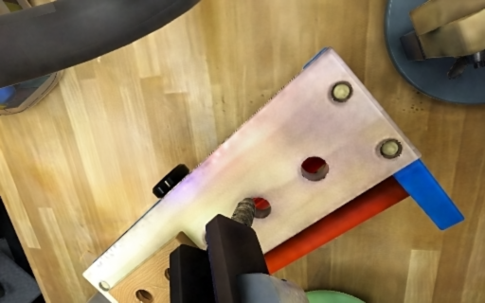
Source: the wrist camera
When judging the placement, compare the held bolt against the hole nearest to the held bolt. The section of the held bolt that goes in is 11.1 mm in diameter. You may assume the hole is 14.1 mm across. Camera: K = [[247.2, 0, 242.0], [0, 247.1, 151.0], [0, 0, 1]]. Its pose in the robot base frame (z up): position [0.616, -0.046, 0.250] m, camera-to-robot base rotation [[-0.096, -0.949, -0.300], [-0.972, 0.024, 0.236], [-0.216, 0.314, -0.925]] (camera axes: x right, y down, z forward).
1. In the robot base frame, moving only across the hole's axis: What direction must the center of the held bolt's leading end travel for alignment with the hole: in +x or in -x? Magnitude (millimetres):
4 mm -x

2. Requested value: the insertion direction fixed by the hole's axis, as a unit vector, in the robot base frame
[0.00, 0.00, -1.00]

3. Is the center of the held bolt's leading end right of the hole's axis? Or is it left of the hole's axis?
Left

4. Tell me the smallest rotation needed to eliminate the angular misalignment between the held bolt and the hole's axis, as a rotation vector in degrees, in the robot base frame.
[-2, -5, 0]

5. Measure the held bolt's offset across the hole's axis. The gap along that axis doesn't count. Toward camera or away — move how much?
1 mm away from the camera.

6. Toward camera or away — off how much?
1 mm toward the camera.
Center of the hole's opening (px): (259, 208)
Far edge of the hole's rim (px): (255, 217)
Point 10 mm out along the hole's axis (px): (256, 217)
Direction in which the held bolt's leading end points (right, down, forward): [0.20, -0.23, 0.95]
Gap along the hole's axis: 1 mm
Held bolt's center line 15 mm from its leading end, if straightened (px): (243, 217)
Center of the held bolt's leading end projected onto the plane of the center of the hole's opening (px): (248, 202)
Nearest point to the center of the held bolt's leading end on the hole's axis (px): (259, 209)
